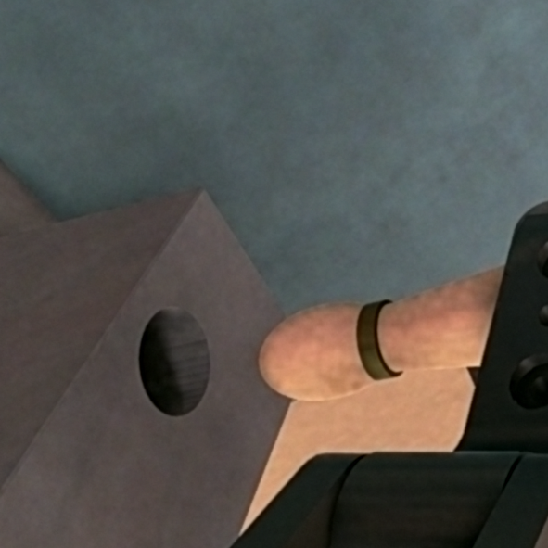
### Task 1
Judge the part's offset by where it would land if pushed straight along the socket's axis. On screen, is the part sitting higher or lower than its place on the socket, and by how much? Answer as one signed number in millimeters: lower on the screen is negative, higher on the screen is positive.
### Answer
-3 mm

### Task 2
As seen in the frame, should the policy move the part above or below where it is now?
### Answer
Above

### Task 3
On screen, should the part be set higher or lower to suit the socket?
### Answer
higher
